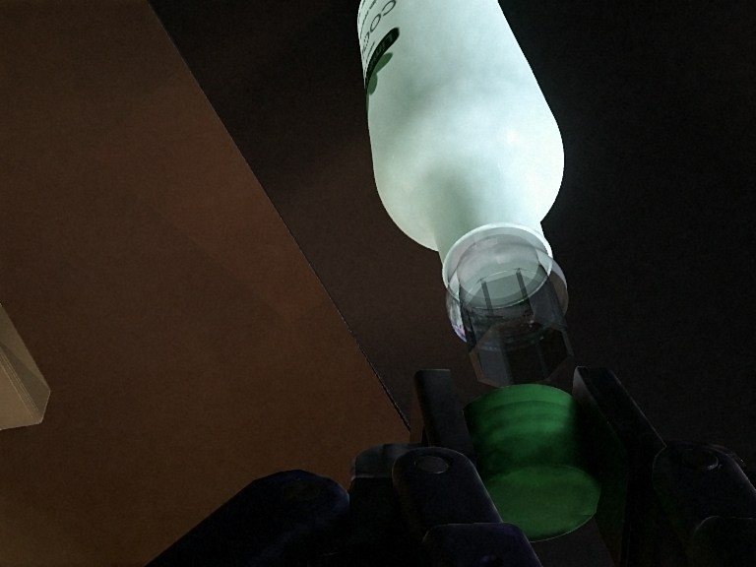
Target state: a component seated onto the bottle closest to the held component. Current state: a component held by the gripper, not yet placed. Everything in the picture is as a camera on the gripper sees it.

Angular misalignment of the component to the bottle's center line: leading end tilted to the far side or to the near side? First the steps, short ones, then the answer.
Leading end at (517, 425)
10 mm back along its center line: (525, 470)
If it were straight, that would be at (527, 468)
The difference has a component of 2.0 px to the far side
At about 3.46 px/mm, that's 2.0 / 3.46 = 0.6 mm
Its tail end leans asin(0.6 / 10) = 3° that way, so its leading end points to the near side
So: near side
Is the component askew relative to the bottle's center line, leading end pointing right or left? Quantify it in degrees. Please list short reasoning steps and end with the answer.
Leading end at (517, 425)
10 mm back along its center line: (525, 470)
If it were straight, that would be at (527, 468)
The difference has a component of 2.6 px left
At about 5.66 px/mm, that's 2.6 / 5.66 = 0.5 mm
Its tail end leans asin(0.5 / 10) = 3° that way, so its leading end points right
So: 3° right
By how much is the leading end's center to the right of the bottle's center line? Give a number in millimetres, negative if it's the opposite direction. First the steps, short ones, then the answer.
Leading end at (517, 425), bottle at (522, 354)
Gap along the axis ≈ 14.9 mm
Pushed straight on, it lands at (503, 368)
Its miss has a component of 22.1 px left
Scale that way ≈ 5.09 px/mm
Offset = 22.1 / 5.09 = 4.3 mm
So: -4.3
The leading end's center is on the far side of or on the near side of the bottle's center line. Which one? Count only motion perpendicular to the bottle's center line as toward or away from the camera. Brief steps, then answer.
Leading end at (517, 425), bottle at (522, 354)
Gap along the axis ≈ 14.9 mm
Pushed straight on, it lands at (503, 368)
Its miss has a component of 8.9 px to the far side
Scale that way ≈ 3.5 px/mm
Offset = 8.9 / 3.5 = 2.5 mm
So: far side
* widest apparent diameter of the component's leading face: 136 px
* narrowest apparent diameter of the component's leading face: 82 px
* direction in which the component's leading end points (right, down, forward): [-0.04, -0.69, 0.72]
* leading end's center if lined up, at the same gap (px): (537, 411)
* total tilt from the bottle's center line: 4°
